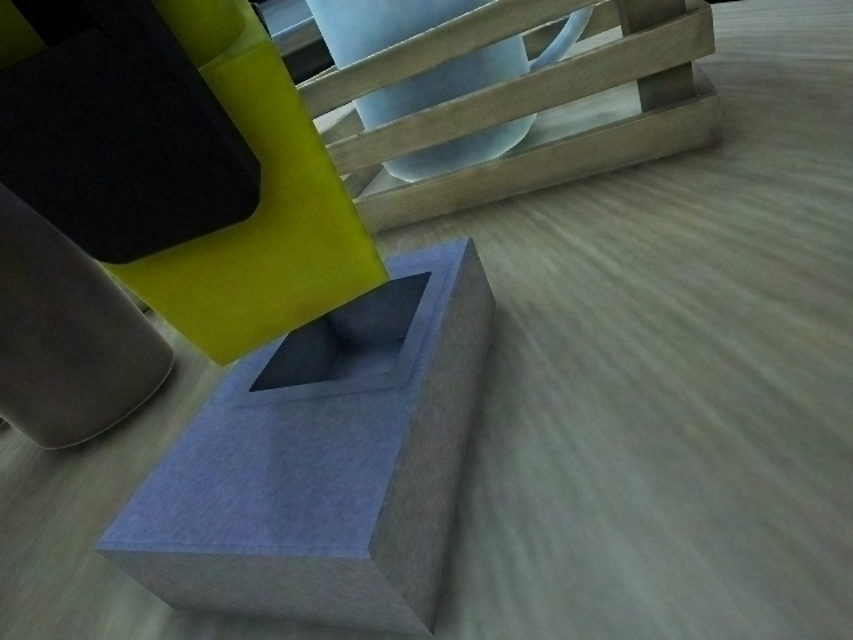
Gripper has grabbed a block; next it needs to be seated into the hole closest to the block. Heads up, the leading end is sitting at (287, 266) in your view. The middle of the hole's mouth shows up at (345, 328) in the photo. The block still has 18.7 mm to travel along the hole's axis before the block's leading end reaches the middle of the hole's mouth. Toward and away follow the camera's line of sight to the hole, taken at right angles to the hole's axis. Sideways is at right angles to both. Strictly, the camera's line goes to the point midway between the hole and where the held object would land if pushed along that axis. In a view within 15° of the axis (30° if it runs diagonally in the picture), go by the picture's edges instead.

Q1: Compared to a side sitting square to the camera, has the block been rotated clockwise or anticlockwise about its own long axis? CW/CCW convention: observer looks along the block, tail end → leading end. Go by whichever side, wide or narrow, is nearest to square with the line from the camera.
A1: Clockwise
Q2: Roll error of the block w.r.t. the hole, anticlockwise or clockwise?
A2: Anticlockwise
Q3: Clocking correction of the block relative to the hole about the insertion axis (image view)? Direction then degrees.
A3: CW 31 deg
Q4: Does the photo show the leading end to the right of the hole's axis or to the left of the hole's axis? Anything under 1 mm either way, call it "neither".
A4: Left
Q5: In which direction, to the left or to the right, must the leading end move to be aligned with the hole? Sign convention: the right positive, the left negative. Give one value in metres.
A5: +0.0035
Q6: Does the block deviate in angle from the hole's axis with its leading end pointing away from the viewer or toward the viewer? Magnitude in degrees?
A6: 19 degrees away
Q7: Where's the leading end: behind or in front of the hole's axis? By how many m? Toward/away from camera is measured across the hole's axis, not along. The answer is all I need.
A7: 0.0039 m in front
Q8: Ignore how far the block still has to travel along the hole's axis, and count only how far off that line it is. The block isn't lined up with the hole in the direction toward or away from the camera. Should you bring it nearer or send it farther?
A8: Farther
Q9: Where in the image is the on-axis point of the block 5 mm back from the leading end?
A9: (272, 247)
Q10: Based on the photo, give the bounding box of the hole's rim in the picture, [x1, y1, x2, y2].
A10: [246, 270, 432, 392]
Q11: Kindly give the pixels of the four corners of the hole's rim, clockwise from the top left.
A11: (313, 298), (432, 270), (391, 371), (246, 392)
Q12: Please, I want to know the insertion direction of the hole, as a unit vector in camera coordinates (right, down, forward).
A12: [0.37, 0.78, 0.51]
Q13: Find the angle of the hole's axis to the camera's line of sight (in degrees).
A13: 63
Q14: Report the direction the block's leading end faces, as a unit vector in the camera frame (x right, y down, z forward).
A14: [0.27, 0.59, 0.76]
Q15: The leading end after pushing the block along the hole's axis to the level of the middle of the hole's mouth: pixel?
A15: (334, 344)
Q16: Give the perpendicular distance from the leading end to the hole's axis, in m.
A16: 0.0052
